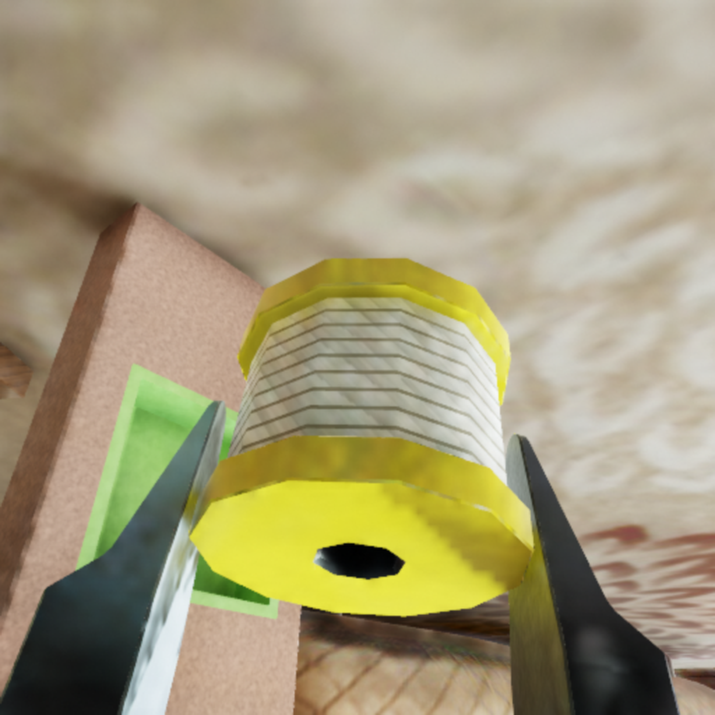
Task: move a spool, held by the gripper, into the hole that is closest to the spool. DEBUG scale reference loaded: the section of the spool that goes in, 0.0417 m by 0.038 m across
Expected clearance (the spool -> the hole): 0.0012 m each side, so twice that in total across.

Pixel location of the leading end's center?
(261, 477)
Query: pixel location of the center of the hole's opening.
(206, 494)
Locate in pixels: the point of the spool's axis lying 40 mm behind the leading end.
(463, 416)
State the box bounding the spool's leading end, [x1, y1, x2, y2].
[198, 368, 305, 602]
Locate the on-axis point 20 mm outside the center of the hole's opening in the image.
(267, 475)
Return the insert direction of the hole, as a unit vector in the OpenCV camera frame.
[-0.77, 0.33, 0.55]
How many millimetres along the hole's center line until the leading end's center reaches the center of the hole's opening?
31 mm
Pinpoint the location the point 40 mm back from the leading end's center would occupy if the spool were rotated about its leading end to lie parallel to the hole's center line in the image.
(452, 417)
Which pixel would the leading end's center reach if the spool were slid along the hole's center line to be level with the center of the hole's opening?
(161, 509)
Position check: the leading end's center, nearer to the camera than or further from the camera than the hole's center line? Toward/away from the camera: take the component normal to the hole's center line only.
Nearer
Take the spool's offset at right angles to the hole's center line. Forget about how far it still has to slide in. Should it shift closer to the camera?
No
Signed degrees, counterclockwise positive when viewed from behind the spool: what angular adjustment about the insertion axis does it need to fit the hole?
+8.1
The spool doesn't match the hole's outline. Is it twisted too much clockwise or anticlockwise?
clockwise
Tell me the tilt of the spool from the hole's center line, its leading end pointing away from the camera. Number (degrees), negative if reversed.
-5.6
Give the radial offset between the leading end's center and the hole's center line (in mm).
12 mm
